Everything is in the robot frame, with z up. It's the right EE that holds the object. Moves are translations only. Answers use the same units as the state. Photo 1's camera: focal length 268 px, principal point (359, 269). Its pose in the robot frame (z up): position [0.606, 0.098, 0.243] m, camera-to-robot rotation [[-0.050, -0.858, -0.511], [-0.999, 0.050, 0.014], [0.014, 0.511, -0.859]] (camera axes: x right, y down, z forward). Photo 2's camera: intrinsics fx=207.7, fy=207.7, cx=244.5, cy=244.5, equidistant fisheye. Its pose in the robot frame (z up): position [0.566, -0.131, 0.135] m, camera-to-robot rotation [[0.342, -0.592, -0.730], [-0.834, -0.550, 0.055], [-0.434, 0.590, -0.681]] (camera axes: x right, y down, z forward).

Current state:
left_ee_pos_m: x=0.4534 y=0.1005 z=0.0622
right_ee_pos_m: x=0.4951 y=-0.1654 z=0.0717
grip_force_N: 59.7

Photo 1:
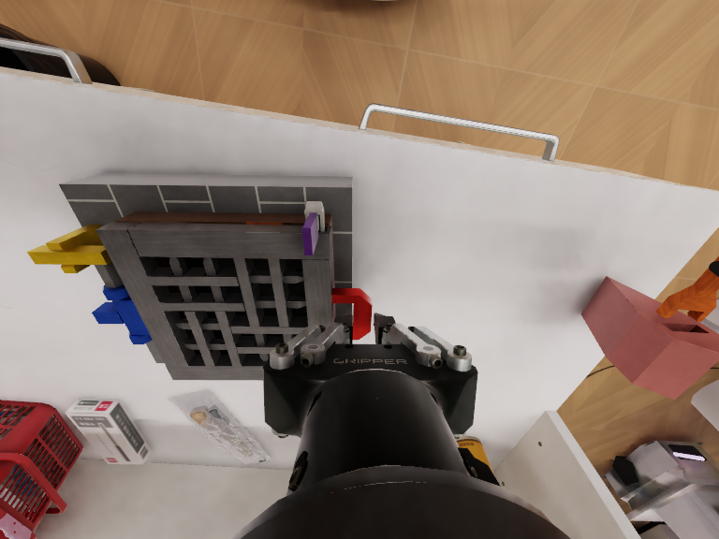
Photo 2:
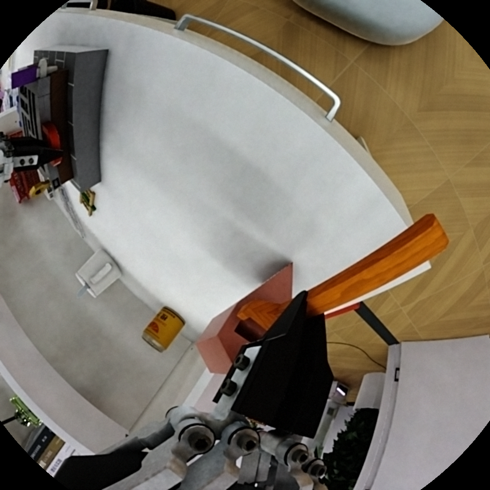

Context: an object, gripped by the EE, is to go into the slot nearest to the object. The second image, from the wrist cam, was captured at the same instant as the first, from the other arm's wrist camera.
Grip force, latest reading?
59.7 N
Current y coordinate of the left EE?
0.1005 m
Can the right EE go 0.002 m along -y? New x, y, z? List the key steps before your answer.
Now at x=0.4951 y=-0.1654 z=0.0717
Move by x=0.0000 y=-0.0020 z=0.0000
x: 0.4951 + 0.0000 = 0.4951
y: -0.1654 - 0.0020 = -0.1674
z: 0.0717 + 0.0000 = 0.0717
Answer: x=0.4951 y=-0.1674 z=0.0717
